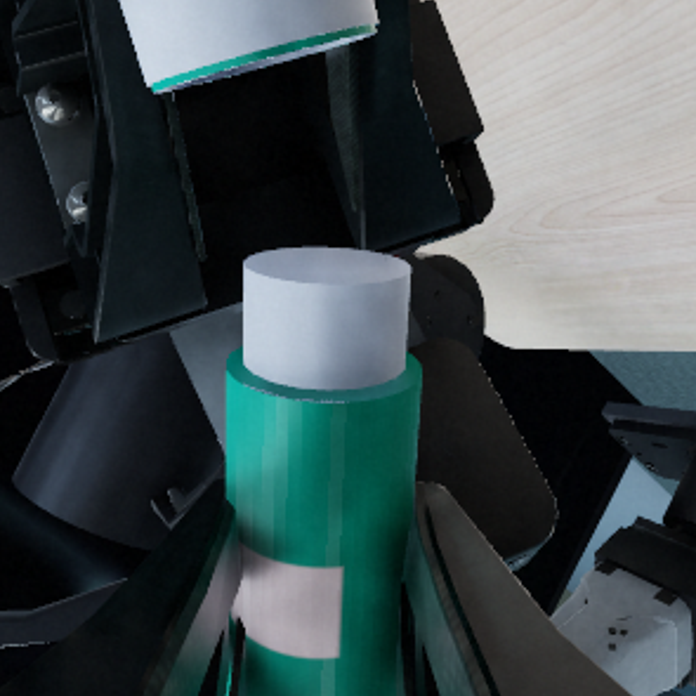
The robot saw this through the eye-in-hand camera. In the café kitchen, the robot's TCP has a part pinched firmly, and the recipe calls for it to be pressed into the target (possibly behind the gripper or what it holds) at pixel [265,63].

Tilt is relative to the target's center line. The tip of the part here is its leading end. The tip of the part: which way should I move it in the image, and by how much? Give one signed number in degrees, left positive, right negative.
17°

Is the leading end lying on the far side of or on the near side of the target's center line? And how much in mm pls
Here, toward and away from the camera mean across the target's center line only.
Unclear from this view: probably between 1.0 mm to the near side and 28.0 mm to the far side. I'd look again from closer, or from another side.

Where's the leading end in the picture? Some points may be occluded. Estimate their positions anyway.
[327, 263]

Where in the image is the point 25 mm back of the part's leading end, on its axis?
[321, 455]

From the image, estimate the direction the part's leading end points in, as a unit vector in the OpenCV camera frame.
[0.03, -0.97, -0.23]

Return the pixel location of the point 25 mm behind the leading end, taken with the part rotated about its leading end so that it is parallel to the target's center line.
[376, 447]

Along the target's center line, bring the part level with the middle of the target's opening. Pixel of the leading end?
[273, 62]

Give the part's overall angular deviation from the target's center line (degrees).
17°
